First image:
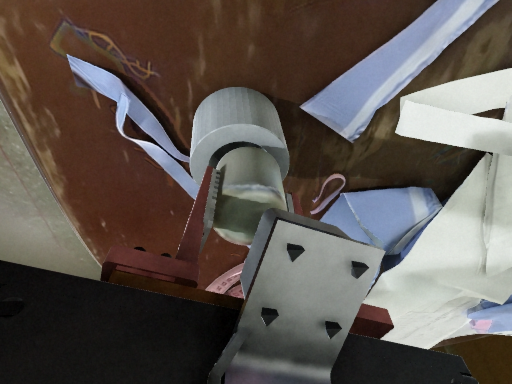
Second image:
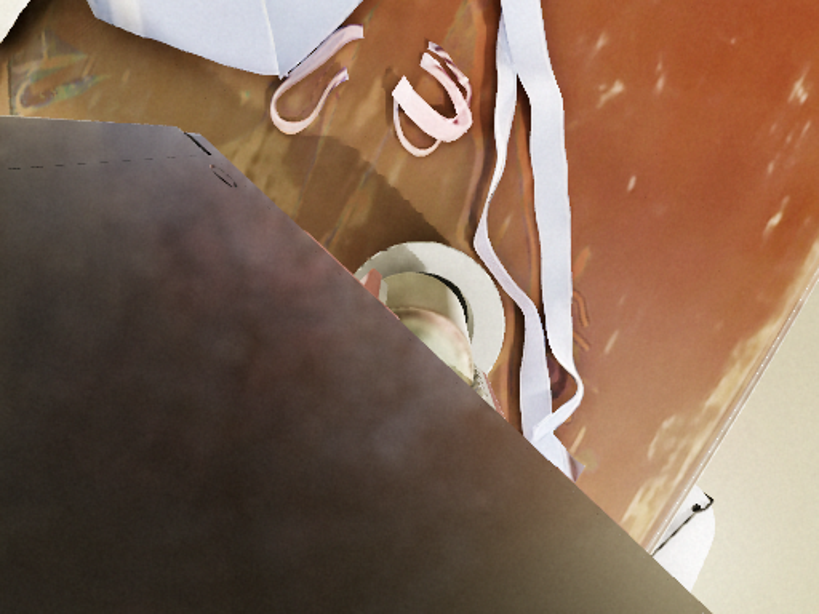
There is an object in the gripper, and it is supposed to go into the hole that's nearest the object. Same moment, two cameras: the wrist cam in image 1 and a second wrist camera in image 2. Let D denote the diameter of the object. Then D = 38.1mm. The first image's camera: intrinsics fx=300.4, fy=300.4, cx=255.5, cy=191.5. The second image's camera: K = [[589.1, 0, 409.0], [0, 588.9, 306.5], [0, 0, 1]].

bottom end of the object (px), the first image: (247, 174)
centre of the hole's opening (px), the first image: (240, 167)
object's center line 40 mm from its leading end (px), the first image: (248, 217)
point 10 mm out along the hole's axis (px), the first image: (241, 178)
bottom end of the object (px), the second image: (410, 324)
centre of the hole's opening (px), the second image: (420, 325)
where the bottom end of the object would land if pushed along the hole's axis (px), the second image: (410, 321)
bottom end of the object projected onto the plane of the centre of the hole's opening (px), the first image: (247, 167)
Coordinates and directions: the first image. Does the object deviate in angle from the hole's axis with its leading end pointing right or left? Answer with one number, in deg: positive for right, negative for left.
+3.0
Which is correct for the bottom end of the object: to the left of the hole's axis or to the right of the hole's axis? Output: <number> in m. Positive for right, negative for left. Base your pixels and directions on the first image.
+0.0041
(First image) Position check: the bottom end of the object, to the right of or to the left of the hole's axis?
right
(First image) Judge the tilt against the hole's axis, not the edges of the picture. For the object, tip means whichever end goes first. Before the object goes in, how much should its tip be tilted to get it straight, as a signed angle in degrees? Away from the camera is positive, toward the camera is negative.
-10.9°
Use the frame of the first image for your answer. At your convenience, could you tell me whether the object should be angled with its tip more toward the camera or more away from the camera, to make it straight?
Toward
